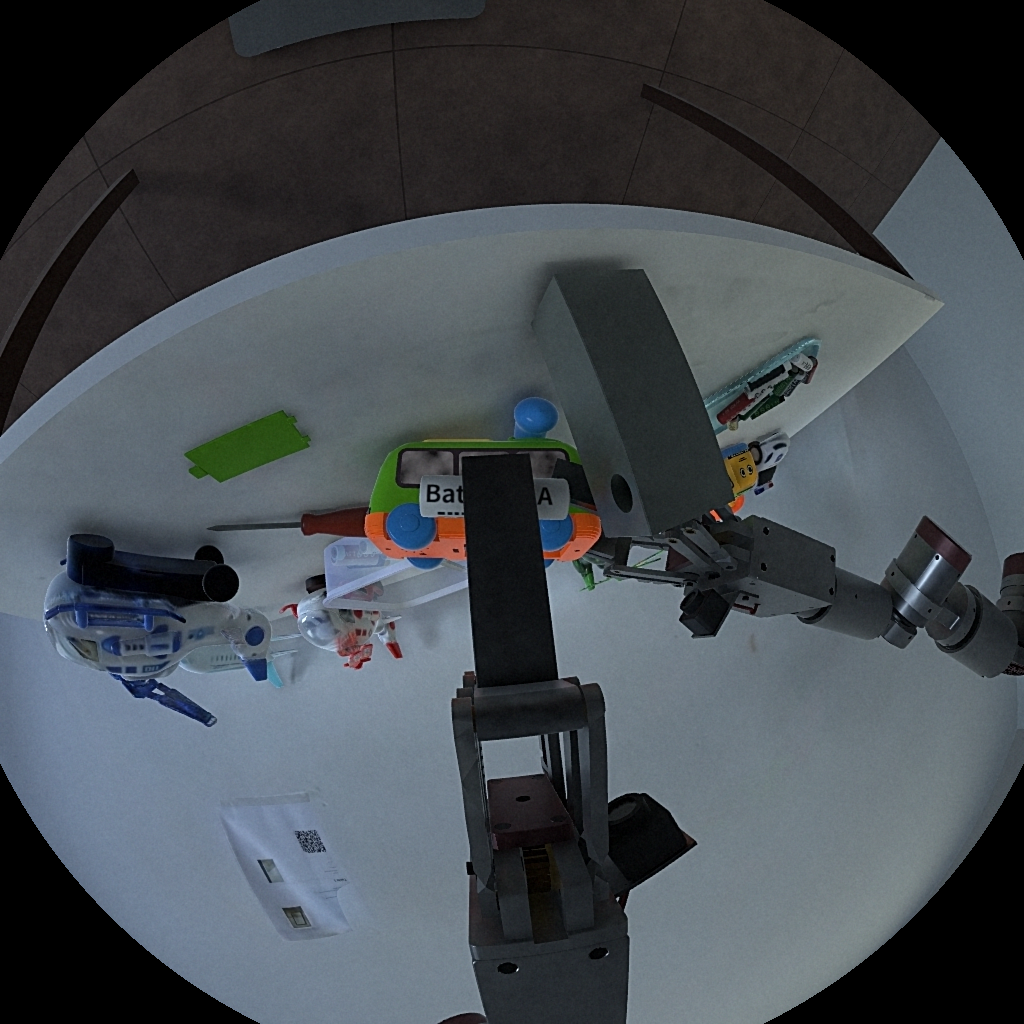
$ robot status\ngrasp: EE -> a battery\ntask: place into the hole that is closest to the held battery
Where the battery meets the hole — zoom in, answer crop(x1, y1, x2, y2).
crop(350, 380, 670, 700)
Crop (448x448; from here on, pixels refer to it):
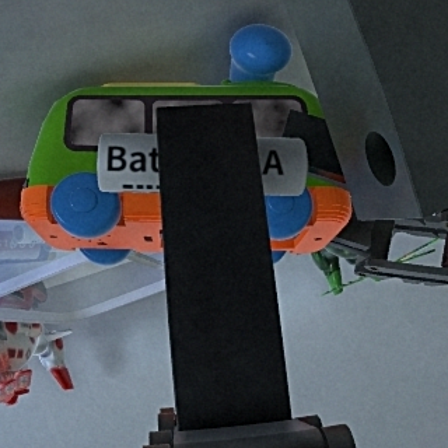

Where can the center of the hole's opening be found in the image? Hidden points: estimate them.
(379, 159)

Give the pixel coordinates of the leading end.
(306, 167)

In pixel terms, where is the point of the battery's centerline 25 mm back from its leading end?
(204, 164)

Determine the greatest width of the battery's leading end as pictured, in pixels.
54

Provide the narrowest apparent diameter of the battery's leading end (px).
13

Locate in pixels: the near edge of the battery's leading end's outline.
(313, 163)

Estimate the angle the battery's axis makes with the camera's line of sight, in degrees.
76

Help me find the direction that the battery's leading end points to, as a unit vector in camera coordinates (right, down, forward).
[0.99, 0.02, 0.10]

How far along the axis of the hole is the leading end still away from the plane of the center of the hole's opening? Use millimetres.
21.7 mm

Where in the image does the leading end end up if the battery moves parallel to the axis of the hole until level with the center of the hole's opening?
(379, 143)

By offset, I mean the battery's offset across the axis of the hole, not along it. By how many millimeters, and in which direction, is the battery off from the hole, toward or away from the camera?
2.9 mm toward the camera

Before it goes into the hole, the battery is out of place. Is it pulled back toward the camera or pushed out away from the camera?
Pulled back

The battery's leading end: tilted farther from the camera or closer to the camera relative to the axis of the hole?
Closer

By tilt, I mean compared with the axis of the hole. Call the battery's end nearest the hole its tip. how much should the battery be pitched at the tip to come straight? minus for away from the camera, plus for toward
-5°

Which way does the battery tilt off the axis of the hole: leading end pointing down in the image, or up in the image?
Down

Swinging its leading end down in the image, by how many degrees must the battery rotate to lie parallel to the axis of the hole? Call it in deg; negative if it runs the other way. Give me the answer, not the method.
-19

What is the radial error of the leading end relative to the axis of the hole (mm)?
4.9

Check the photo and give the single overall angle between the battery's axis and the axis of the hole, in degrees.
20
